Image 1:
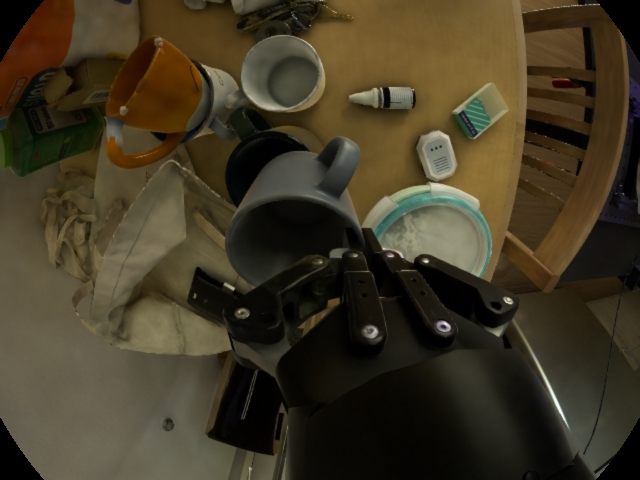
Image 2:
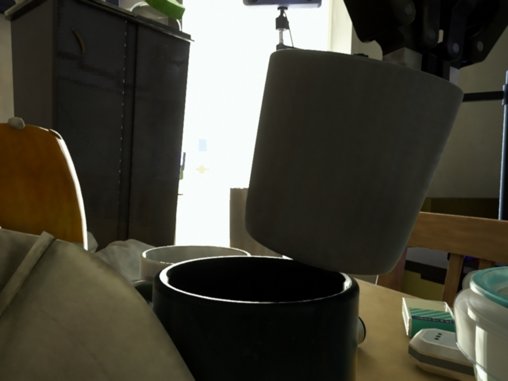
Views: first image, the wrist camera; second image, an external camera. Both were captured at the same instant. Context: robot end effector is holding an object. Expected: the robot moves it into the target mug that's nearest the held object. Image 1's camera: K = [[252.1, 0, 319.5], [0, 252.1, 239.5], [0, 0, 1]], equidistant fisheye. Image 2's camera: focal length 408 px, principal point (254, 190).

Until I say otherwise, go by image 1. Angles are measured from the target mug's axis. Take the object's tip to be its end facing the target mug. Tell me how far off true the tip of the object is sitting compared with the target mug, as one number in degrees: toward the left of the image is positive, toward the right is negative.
5.6°
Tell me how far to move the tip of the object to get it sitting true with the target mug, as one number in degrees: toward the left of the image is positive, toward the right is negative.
-5.6°
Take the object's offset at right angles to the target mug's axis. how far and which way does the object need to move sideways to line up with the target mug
32.3 mm left
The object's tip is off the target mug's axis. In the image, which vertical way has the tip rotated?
Up
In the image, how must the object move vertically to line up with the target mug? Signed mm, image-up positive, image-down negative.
+4.6 mm
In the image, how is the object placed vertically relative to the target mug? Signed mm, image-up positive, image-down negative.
-4.6 mm
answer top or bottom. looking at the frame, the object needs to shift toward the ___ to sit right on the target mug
top
